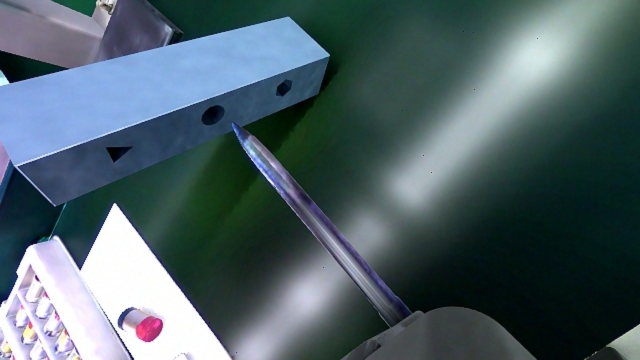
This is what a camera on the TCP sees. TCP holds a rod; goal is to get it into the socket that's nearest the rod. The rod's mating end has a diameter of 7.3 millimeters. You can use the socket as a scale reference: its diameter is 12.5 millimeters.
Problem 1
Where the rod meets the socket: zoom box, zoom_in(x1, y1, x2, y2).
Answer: zoom_in(180, 70, 280, 170)
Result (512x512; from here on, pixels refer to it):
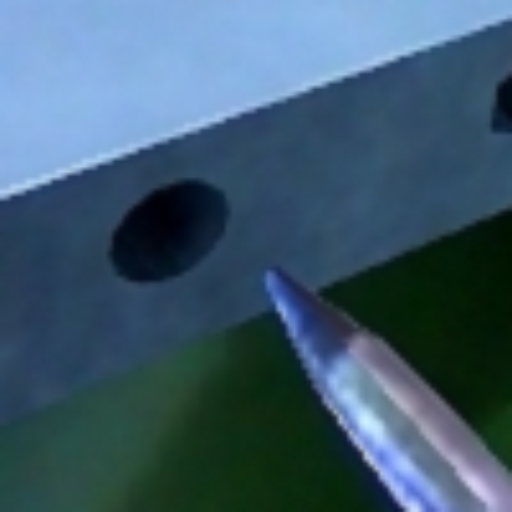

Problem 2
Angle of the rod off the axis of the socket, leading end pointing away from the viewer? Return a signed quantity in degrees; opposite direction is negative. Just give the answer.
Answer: 1

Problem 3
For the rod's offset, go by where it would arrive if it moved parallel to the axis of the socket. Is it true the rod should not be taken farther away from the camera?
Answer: No

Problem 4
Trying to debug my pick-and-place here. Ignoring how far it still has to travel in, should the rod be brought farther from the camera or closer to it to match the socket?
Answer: Farther
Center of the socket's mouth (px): (170, 233)
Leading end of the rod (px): (272, 275)
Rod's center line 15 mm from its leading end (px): (368, 387)
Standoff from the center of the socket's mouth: 11 mm
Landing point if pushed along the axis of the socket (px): (203, 193)
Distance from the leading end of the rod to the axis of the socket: 5 mm
